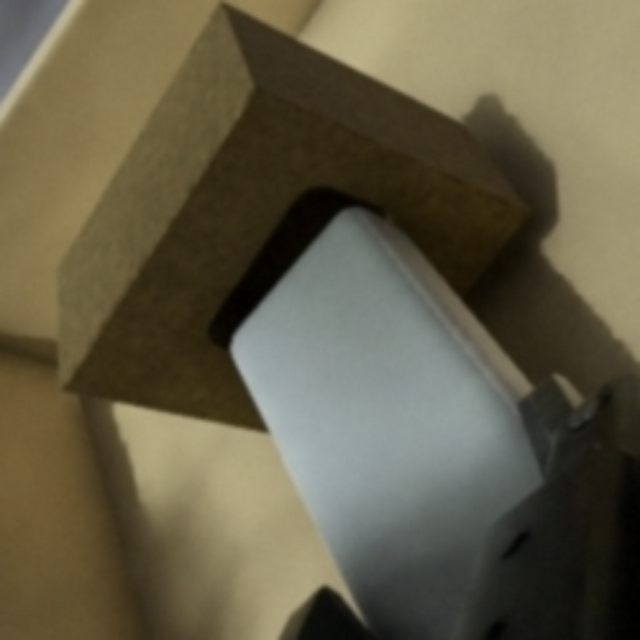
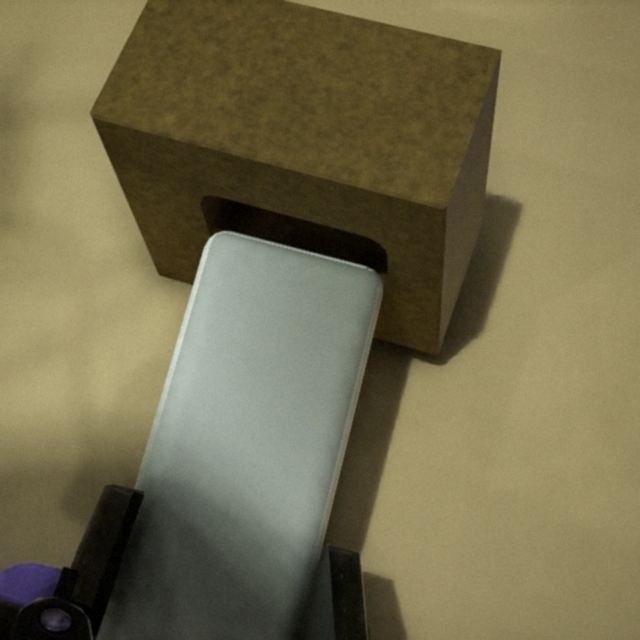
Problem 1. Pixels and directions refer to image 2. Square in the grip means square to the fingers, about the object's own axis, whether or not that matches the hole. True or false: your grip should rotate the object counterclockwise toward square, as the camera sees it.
False
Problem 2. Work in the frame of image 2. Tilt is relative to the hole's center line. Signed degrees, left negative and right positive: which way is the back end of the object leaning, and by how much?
+6.8°
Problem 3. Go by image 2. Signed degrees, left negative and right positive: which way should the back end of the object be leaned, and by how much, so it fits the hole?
-6.8°
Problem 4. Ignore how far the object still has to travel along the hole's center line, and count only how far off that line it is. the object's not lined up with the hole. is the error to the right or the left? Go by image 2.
to the right
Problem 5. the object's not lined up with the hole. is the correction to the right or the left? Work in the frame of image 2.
to the left
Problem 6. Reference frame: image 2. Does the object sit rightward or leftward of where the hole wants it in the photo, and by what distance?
Rightward, 2 mm
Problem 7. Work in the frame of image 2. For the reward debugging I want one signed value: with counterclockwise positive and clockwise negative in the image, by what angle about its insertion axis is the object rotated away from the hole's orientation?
-11.1°
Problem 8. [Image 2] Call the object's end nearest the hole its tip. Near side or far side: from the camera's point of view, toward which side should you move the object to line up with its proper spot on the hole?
Near side
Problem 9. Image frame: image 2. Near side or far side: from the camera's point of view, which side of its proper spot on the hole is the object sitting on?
Far side
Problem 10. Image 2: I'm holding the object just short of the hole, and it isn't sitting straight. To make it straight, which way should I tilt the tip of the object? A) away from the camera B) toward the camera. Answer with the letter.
A
